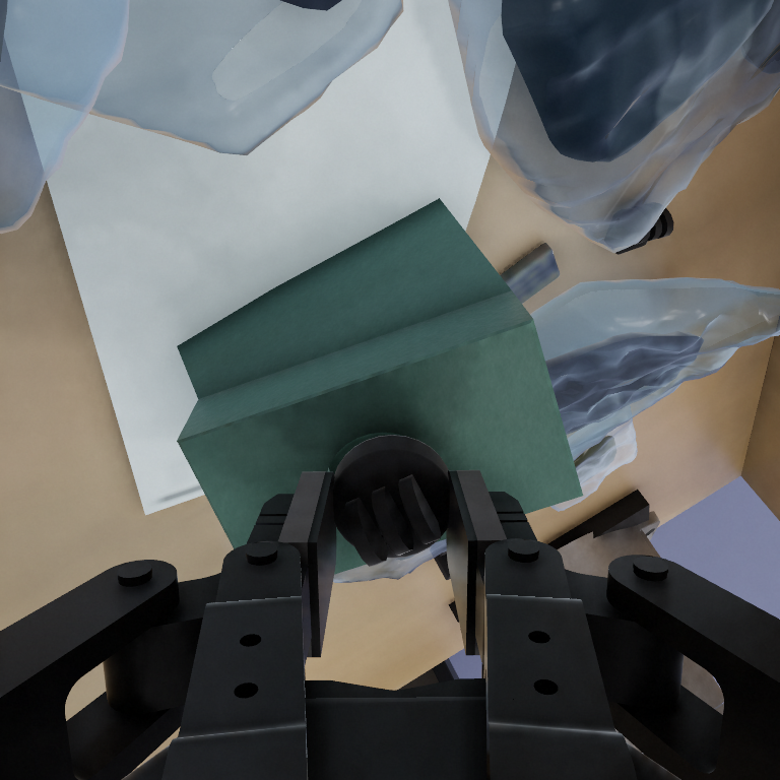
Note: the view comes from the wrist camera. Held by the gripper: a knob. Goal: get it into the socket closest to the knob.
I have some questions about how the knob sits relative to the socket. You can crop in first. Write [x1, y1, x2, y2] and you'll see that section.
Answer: [280, 350, 540, 610]
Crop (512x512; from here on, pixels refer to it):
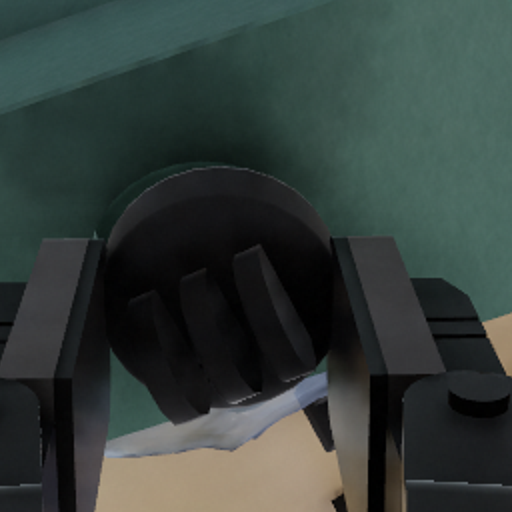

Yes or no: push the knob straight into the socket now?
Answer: No. Shift the knob 2 mm to the left and 5 mm further from the camera. Then push it straight in.

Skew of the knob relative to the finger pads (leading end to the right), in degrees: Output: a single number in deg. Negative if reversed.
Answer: 0

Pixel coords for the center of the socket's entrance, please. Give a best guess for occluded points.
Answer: [202, 262]

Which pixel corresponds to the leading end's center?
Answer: [220, 269]

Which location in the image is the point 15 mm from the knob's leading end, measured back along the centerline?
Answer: [221, 341]

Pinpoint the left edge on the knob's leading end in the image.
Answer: [103, 275]

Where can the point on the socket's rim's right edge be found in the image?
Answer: [314, 254]

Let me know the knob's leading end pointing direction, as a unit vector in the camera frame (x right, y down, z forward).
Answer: [-0.01, -0.38, 0.92]

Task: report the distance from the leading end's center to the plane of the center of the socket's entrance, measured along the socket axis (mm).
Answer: 11

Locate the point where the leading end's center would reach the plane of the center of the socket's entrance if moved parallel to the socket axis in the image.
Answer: [216, 224]
